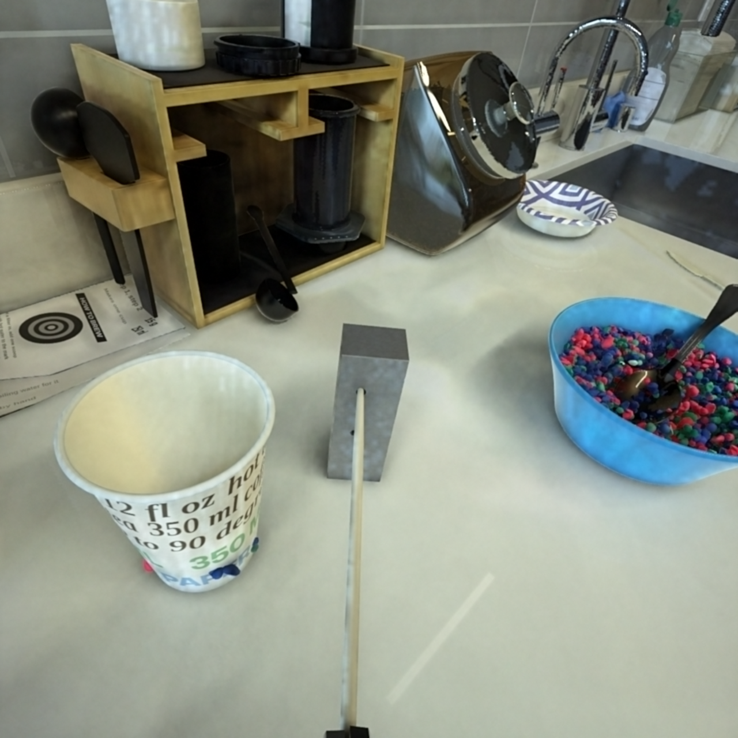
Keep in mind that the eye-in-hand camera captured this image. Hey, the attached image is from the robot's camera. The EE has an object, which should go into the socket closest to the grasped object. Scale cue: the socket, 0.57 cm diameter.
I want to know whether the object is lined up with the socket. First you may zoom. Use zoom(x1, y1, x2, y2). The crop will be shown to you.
zoom(310, 350, 410, 450)
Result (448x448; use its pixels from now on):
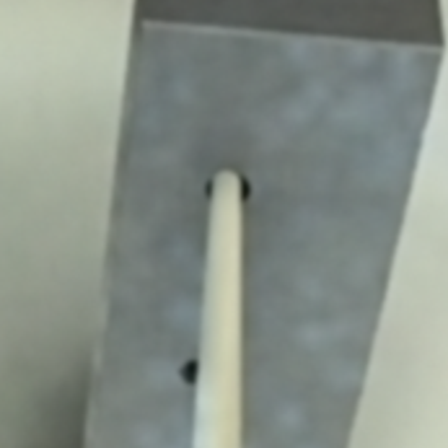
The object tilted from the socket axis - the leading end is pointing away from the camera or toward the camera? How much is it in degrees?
1° away
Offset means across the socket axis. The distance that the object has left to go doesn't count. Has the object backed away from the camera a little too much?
No
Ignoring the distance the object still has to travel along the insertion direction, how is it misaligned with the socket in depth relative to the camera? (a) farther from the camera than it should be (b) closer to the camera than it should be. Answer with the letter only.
b
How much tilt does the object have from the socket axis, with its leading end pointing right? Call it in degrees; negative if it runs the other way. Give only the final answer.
2
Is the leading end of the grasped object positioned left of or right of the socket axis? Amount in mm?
0.2 mm left
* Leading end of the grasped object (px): (226, 178)
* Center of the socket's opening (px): (228, 189)
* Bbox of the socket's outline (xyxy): [205, 173, 250, 205]
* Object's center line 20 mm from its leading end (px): (222, 294)
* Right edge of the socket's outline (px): (250, 189)
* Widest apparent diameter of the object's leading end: 27 px
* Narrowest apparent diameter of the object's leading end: 19 px
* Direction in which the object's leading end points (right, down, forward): [0.01, -0.65, 0.76]
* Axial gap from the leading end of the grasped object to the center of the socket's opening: 0.2 mm
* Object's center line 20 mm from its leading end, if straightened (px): (226, 296)
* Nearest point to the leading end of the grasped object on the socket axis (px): (228, 190)
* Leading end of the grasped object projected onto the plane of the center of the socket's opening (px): (226, 177)
